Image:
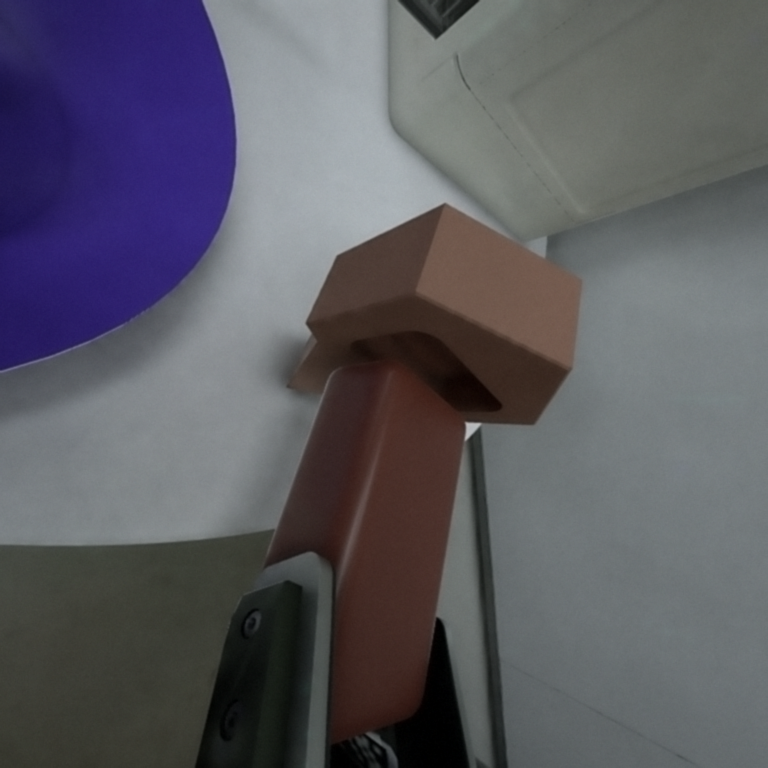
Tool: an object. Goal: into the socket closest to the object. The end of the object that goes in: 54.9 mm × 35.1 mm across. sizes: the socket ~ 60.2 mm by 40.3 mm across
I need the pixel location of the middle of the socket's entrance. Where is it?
[428, 379]
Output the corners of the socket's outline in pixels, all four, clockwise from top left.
[340, 343], [428, 326], [509, 412], [428, 410]
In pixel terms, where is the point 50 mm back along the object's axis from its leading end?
[370, 523]
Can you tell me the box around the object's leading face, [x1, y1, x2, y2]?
[338, 354, 464, 414]
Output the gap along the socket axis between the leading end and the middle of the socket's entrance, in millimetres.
5.7 mm
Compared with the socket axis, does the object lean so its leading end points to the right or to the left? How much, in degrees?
Left, 3 degrees
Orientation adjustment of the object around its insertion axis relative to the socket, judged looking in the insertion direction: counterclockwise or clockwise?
counterclockwise
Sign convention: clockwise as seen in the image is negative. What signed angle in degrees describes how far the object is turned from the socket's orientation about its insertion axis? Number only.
-2
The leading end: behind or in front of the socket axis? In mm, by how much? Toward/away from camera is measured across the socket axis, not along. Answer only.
Behind, 3.7 mm
